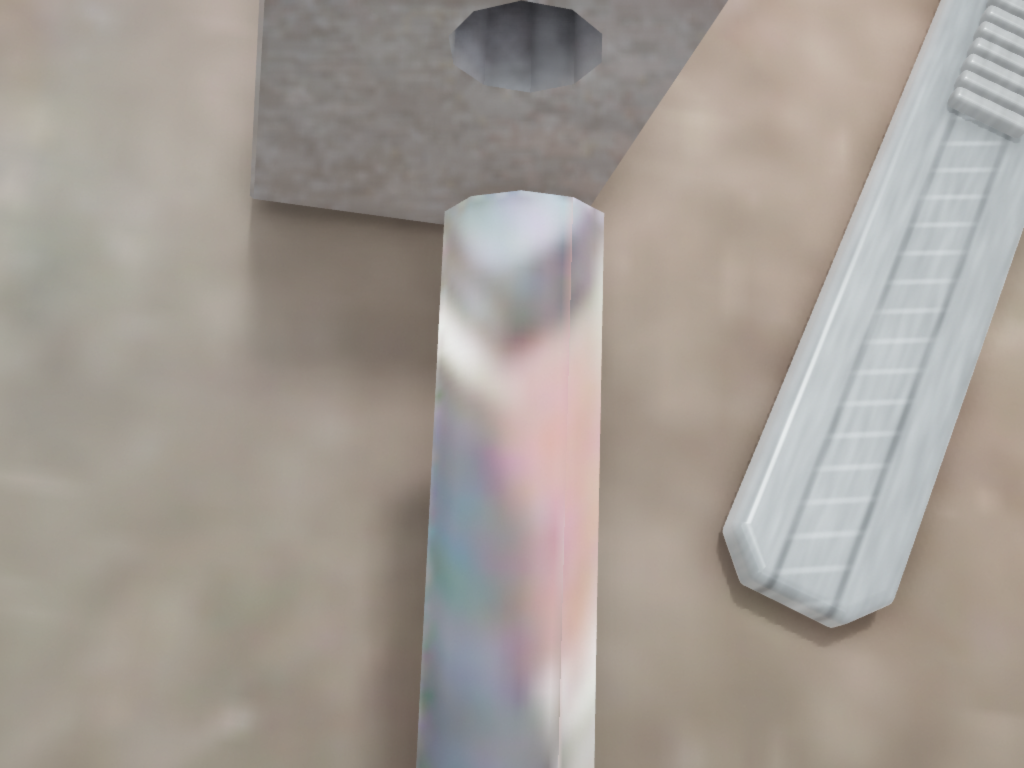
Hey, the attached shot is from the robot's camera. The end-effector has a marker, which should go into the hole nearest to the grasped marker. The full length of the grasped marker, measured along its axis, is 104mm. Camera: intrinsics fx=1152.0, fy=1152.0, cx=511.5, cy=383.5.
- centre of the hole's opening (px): (525, 49)
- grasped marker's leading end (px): (525, 221)
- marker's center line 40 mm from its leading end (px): (508, 691)
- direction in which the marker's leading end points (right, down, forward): [0.04, -0.97, 0.23]
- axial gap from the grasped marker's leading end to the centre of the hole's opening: 19.9 mm
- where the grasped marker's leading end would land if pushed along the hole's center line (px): (531, 28)

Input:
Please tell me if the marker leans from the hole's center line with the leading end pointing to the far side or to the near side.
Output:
near side

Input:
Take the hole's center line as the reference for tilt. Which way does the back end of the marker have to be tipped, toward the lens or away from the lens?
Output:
Toward the lens

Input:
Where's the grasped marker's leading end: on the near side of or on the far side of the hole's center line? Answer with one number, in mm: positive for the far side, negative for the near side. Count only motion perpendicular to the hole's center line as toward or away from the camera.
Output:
-3.3

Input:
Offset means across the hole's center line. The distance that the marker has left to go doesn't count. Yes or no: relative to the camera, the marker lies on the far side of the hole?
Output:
No

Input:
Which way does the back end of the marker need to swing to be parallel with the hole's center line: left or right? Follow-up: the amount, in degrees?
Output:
0 degrees
